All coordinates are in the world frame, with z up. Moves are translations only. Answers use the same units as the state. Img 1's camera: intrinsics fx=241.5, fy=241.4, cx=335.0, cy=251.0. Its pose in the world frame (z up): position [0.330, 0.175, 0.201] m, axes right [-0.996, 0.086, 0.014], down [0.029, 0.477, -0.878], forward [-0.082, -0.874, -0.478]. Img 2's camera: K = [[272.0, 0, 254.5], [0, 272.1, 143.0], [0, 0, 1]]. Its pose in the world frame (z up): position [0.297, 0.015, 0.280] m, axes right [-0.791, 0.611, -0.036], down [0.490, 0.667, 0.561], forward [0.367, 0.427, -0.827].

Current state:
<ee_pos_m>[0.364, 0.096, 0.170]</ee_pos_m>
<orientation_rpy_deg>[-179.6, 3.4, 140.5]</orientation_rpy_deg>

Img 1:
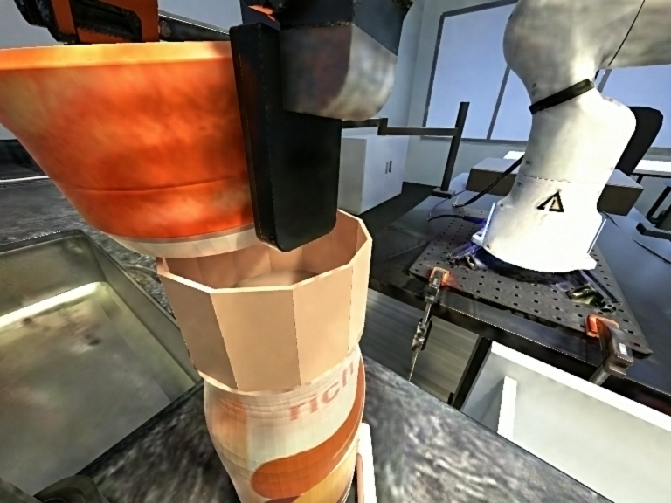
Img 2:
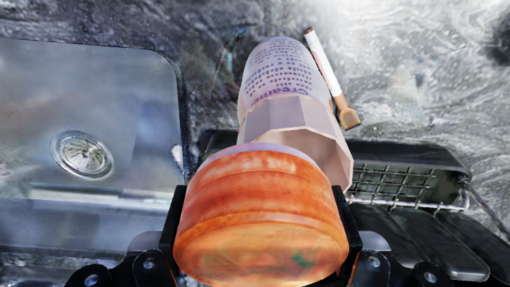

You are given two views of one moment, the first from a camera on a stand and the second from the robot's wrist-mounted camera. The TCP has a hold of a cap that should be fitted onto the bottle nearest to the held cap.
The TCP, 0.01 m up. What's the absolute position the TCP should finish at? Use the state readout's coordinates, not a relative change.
[0.364, 0.096, 0.180]
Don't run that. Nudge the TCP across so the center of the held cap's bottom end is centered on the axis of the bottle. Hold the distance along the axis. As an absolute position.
[0.350, 0.107, 0.170]
